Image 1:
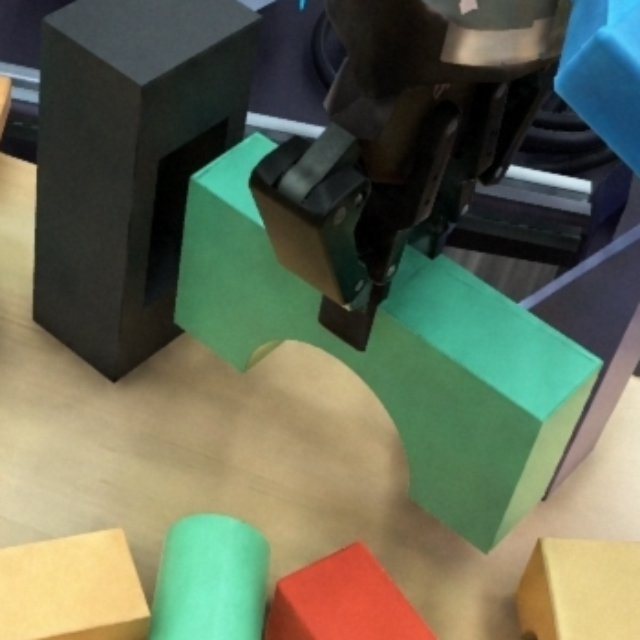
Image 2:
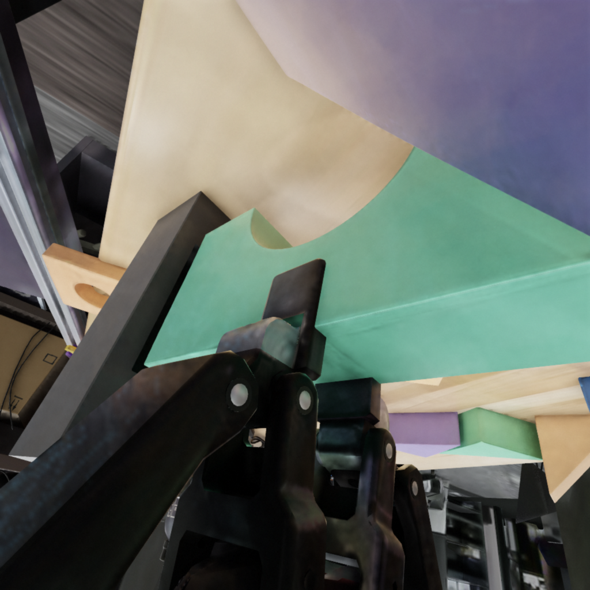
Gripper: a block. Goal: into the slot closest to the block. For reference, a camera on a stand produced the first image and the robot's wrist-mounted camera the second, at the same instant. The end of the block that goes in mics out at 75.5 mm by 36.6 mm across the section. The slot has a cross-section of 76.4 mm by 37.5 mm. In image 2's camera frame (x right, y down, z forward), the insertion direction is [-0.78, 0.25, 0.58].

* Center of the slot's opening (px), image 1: (184, 216)
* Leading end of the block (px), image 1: (212, 229)
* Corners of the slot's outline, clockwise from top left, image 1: (158, 159), (229, 116), (206, 264), (142, 310)
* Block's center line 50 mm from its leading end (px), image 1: (314, 300)
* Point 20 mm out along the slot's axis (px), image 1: (224, 243)
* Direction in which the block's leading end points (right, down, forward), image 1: [-0.74, -0.55, 0.38]
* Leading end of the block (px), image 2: (207, 311)
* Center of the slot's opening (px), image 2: (196, 318)
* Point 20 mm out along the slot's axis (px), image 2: (222, 310)
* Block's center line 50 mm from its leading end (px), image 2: (284, 285)
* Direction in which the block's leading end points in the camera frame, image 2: [-0.78, 0.24, 0.58]
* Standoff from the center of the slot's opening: 12 mm
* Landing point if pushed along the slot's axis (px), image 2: (192, 316)
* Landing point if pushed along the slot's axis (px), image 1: (189, 212)
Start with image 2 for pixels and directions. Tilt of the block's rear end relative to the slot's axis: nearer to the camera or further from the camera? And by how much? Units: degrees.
0 degrees
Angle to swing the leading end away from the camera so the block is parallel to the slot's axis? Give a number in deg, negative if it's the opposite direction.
0
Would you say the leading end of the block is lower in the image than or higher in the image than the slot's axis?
Higher
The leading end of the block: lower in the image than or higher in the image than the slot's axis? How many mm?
Higher, 2 mm
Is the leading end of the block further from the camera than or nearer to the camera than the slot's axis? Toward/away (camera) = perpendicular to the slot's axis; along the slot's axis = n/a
Nearer
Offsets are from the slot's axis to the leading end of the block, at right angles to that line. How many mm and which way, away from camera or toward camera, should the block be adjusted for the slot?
2 mm away from the camera.
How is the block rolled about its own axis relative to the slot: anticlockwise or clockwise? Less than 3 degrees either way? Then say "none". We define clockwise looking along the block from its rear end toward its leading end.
none
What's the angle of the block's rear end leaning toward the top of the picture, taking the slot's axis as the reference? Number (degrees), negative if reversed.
0
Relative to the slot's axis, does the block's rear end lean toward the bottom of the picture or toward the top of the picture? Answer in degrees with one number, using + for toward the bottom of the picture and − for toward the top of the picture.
0
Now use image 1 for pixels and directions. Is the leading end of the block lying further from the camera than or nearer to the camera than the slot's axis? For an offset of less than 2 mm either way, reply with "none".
none
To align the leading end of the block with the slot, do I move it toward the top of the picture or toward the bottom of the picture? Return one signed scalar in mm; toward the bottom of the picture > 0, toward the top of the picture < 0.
2
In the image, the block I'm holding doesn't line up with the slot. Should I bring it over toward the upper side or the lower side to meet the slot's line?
lower
